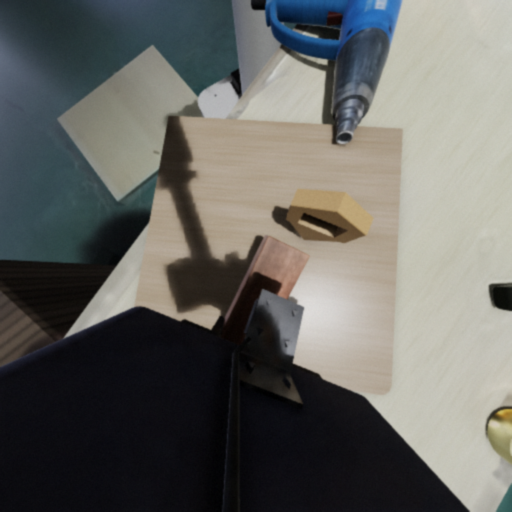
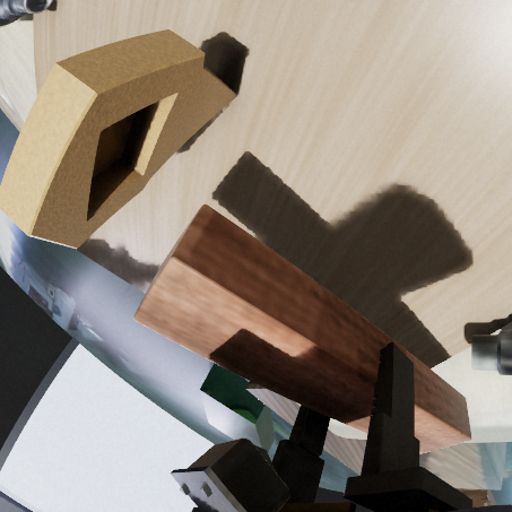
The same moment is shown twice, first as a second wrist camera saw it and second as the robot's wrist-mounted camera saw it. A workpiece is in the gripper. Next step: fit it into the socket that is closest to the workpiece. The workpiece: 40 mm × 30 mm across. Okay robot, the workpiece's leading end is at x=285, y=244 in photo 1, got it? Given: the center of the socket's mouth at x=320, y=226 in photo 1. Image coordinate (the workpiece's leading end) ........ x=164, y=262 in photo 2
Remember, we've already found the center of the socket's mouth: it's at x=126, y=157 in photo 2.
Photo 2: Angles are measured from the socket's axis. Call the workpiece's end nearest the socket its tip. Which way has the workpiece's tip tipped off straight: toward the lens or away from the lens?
Toward the lens, by 8°.

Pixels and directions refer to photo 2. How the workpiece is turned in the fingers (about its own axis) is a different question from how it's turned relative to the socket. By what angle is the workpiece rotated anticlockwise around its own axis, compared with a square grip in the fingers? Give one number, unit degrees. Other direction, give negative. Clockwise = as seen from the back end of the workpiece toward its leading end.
-2

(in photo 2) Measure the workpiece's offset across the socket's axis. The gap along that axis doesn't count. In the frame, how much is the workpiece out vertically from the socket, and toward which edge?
18 mm, toward the bottom edge

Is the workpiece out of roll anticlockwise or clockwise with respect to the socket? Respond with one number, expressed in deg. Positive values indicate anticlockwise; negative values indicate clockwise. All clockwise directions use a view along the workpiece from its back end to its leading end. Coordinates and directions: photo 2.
-12

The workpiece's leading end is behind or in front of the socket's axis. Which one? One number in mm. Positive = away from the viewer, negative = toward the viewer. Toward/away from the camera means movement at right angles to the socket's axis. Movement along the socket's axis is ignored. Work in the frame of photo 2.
+16
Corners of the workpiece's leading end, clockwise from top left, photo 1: x=265, y=234, x=268, y=235, x=310, y=255, x=299, y=251
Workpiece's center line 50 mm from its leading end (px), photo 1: x=262, y=291
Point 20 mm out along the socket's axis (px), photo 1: x=312, y=245
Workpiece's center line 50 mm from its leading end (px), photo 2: x=275, y=329
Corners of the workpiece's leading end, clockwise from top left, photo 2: x=204, y=201, x=171, y=256, x=131, y=319, x=160, y=265
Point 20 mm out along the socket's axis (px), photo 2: x=172, y=195
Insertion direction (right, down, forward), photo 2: [-0.72, -0.60, -0.34]
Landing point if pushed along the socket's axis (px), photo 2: x=103, y=211
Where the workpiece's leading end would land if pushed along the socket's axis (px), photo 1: x=298, y=215

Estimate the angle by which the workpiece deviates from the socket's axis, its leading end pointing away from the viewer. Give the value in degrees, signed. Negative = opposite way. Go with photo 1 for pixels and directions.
-10

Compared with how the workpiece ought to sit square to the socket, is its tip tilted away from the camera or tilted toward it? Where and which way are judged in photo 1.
Toward it

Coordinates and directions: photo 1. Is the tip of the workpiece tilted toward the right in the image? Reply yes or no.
yes

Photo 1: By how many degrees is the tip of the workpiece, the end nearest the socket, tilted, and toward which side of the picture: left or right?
4° to the right
